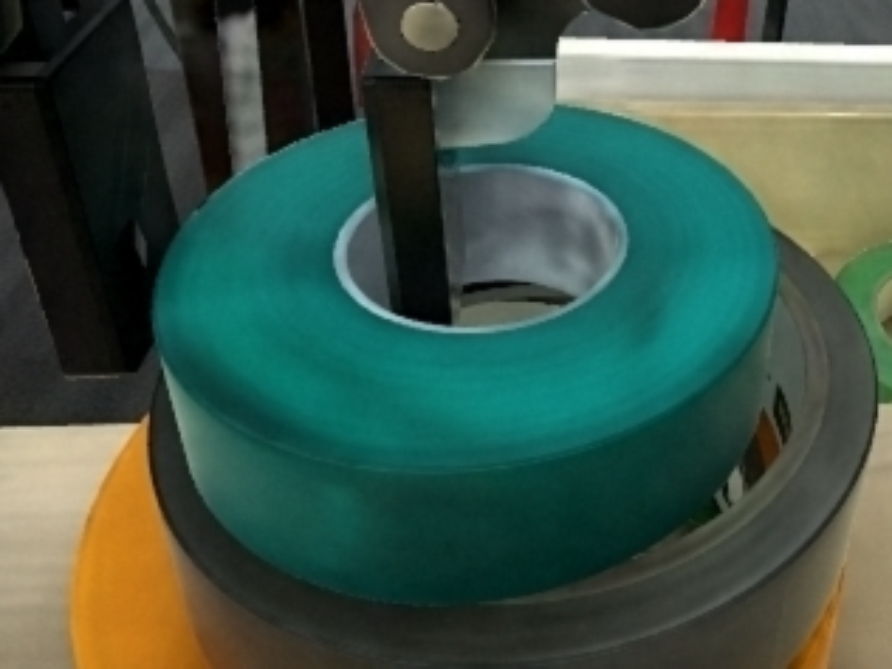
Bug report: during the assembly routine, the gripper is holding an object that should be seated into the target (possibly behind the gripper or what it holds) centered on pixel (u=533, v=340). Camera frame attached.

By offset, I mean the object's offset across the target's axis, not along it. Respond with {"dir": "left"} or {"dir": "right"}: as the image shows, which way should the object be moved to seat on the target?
{"dir": "right"}

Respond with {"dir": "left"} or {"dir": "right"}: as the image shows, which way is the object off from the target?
{"dir": "left"}

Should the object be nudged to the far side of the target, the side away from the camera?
Yes

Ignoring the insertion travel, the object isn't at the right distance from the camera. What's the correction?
Move it farther from the camera.
